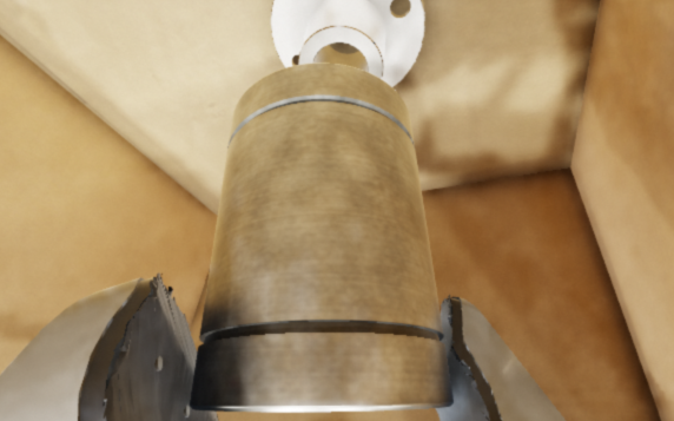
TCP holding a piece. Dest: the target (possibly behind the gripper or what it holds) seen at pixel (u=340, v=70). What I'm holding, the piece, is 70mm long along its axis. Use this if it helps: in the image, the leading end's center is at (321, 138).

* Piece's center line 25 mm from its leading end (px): (321, 212)
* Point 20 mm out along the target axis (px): (333, 110)
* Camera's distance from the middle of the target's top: 12.4 cm
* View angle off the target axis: 33°
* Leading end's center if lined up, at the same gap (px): (329, 130)
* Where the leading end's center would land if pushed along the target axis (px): (332, 78)
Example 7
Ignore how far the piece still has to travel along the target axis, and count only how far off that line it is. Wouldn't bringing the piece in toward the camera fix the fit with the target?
Yes
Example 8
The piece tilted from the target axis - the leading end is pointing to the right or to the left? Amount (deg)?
8° left
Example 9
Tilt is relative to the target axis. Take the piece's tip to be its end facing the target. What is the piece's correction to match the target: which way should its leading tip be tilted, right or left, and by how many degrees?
Right, 8 degrees
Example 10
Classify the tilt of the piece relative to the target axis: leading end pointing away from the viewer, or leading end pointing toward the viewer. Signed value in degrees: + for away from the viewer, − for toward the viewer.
-5
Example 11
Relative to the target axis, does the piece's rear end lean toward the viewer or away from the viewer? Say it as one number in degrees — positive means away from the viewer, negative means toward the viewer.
5
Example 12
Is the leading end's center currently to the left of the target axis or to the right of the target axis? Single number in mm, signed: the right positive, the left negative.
-1.9
